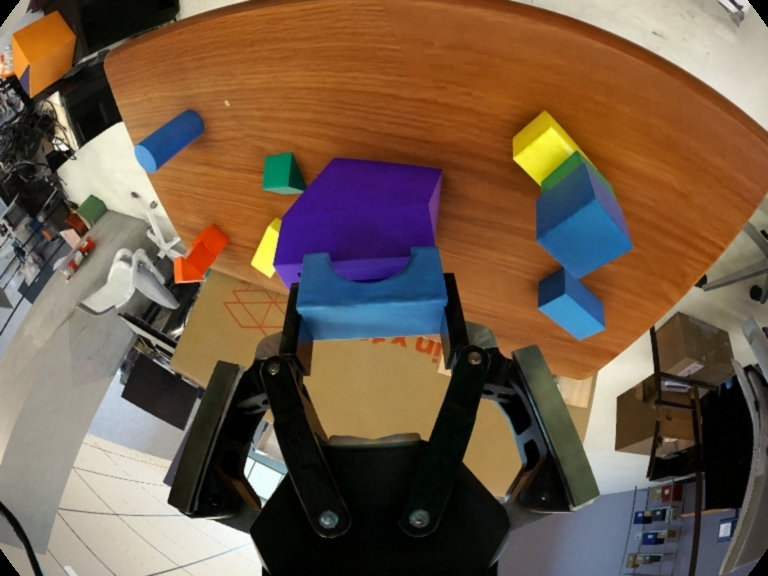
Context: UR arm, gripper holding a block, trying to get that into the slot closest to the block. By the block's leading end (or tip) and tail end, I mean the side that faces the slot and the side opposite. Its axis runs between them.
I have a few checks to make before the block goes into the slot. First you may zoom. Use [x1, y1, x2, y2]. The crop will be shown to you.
[190, 70, 470, 350]
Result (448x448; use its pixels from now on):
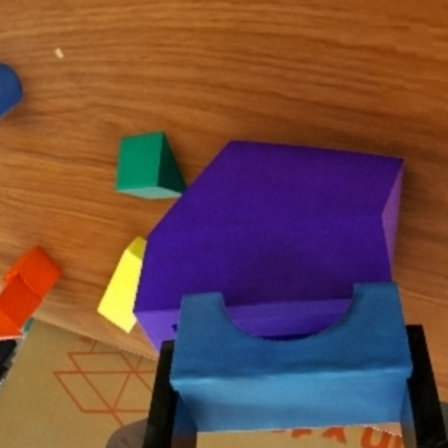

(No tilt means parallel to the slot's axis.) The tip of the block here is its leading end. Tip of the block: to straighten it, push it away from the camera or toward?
Toward

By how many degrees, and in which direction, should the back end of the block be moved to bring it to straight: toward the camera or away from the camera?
5.2°, away from the camera

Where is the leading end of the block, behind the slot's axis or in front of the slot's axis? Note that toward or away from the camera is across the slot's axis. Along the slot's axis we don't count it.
In front

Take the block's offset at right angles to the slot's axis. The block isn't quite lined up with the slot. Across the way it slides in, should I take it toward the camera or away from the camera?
away

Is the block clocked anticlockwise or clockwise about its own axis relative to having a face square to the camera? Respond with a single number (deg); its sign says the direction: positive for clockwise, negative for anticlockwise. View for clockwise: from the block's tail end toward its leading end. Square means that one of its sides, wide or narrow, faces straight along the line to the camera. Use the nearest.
-4.4
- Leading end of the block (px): [292, 318]
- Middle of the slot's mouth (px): [266, 341]
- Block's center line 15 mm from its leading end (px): [293, 360]
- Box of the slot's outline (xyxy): [170, 311, 354, 367]
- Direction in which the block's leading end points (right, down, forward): [-0.03, -0.81, 0.58]
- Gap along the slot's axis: 9.6 mm
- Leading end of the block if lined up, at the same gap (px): [266, 365]
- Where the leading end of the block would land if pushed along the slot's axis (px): [292, 293]
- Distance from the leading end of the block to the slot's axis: 30.1 mm
